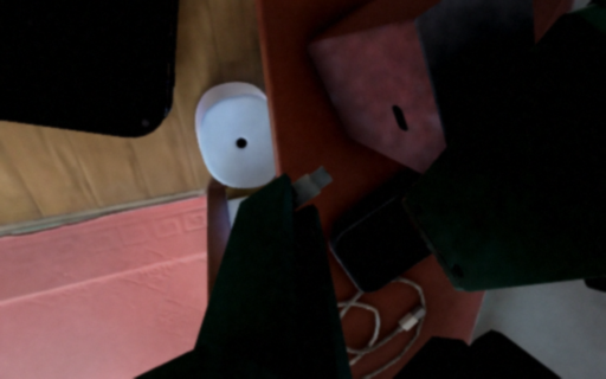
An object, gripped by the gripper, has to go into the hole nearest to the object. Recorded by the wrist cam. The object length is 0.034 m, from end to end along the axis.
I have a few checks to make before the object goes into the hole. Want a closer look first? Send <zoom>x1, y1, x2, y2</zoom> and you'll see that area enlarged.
<zoom>280, 80, 430, 230</zoom>
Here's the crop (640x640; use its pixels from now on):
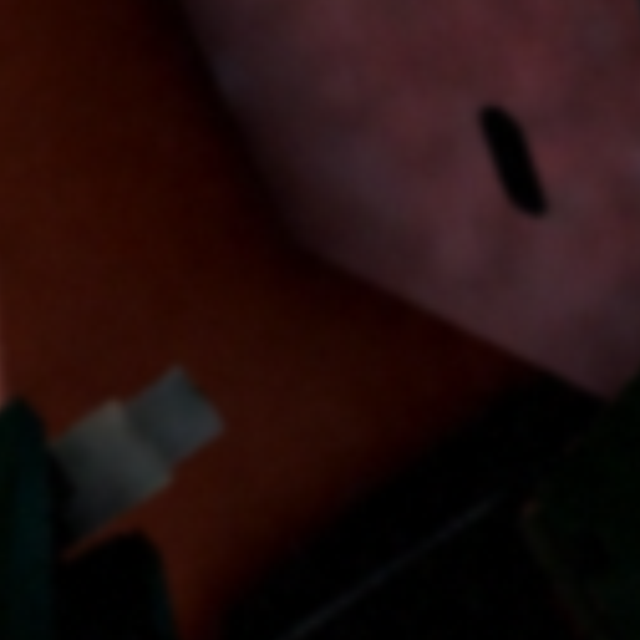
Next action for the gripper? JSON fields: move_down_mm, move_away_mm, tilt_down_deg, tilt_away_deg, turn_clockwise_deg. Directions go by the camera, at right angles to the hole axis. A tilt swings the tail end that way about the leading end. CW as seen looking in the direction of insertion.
{"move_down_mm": -1.7, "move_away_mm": -4.5, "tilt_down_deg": -1, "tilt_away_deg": -13, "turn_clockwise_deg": 0}
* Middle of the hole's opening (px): (512, 162)
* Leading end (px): (203, 396)
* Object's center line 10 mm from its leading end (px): (118, 456)
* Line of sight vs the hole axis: 64 degrees
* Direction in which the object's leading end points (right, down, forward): [0.80, -0.56, -0.19]
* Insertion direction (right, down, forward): [0.82, -0.57, 0.04]
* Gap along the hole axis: 35.3 mm
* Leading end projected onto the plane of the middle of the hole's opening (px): (504, 189)
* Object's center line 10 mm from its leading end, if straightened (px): (117, 456)
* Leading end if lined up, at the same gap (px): (199, 377)
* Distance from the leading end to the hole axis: 4.8 mm
